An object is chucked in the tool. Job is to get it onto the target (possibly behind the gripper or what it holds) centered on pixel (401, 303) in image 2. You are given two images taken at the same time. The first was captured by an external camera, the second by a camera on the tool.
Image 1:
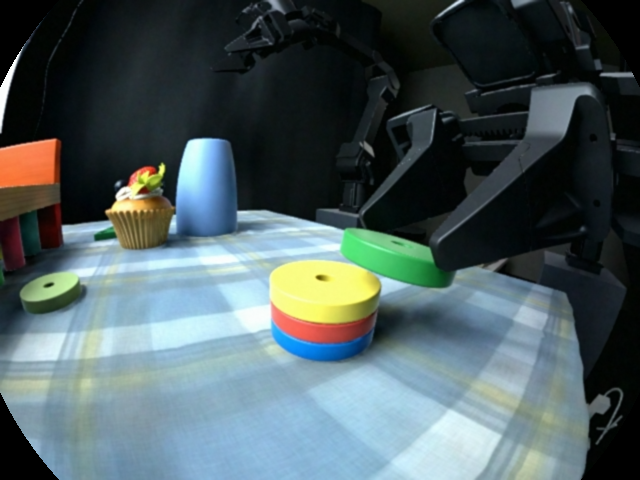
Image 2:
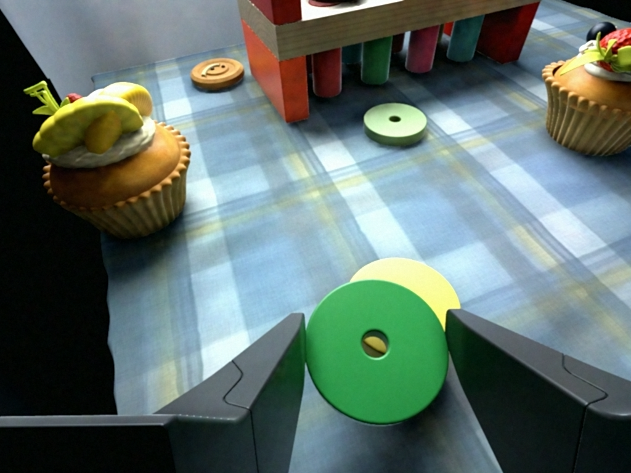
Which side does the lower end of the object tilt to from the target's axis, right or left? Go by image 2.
Left
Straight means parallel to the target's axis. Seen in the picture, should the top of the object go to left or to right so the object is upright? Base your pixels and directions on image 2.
left
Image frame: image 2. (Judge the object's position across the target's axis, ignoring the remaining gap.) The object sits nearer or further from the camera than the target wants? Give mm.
Nearer, 25 mm.
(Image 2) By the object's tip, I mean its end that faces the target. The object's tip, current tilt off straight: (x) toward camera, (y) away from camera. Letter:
y
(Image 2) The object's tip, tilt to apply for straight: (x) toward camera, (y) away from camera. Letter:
x
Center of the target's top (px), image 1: [326, 277]
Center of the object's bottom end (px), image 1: [396, 265]
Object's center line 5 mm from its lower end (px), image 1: [400, 251]
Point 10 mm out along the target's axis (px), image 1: [328, 252]
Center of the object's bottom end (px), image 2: [373, 349]
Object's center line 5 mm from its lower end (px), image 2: [374, 346]
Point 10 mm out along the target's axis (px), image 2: [405, 288]
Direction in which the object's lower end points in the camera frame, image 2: [0.06, 0.51, 0.86]
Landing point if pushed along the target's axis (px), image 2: [371, 360]
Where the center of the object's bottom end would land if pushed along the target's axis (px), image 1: [392, 287]
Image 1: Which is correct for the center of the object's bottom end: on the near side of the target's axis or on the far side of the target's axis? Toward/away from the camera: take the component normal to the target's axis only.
Near side
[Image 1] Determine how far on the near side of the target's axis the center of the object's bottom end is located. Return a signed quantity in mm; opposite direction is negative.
2
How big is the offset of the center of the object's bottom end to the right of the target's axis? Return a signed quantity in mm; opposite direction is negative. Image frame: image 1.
26
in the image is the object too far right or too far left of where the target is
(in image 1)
too far right
